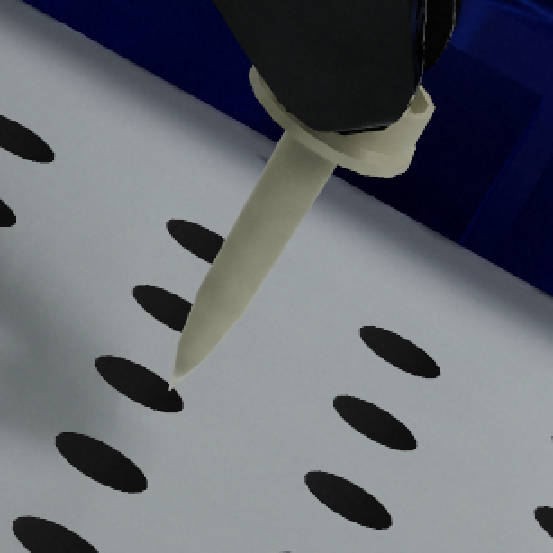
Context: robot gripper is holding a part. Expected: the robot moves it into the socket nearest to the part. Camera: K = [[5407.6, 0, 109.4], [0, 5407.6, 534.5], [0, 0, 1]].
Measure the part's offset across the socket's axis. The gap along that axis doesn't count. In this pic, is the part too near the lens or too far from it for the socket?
Too far
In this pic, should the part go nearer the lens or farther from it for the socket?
Nearer
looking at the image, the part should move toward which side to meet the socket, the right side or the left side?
the left side
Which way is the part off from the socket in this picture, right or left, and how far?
Right, 2.3 mm
